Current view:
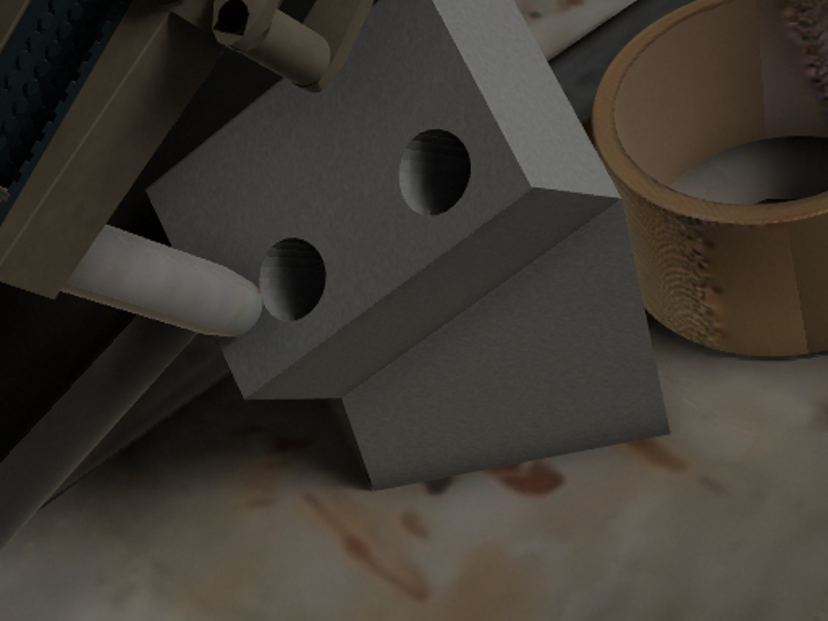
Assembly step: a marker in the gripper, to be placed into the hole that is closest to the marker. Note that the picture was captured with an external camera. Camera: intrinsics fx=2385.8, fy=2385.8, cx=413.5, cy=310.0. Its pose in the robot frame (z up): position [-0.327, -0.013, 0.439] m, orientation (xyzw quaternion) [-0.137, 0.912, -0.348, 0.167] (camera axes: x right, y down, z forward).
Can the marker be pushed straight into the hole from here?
No. Tilt the marker's rear end 8.0° toward the bottom of the picture and 5.5° away from the viewer, pivoting on its leading end. Move the marker 7 mm toward the top of the picture and 11 mm toward the viewer. Then slide it straight in.
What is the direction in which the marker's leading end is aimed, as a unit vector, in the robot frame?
[-0.07, -0.57, -0.82]
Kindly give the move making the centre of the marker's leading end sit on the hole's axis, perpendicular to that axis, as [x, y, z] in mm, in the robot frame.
[-10.2, -4.6, 6.5]
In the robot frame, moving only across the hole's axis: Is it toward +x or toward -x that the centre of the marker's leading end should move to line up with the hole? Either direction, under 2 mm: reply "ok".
-x
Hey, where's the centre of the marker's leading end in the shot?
(239, 309)
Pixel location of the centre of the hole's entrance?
(292, 280)
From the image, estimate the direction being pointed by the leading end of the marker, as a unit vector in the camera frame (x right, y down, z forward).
[0.45, 0.16, 0.88]
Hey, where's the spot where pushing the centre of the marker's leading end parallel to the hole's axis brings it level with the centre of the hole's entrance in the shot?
(250, 309)
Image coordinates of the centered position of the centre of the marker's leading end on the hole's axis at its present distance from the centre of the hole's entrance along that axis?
(281, 279)
